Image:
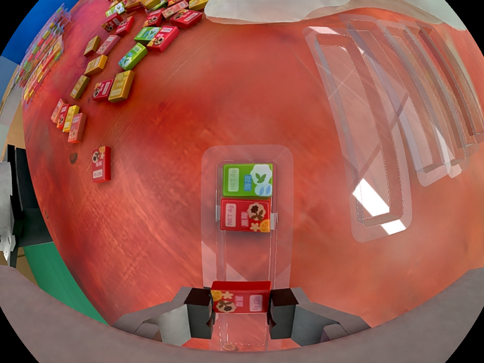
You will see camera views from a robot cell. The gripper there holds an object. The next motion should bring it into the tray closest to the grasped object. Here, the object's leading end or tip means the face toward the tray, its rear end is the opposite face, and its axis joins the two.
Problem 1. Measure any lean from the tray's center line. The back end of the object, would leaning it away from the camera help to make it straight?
No
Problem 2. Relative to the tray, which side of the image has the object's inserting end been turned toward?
Left
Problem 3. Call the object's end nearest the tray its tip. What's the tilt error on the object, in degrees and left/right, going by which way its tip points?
10° left
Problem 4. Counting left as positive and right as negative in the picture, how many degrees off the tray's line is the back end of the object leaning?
-10°
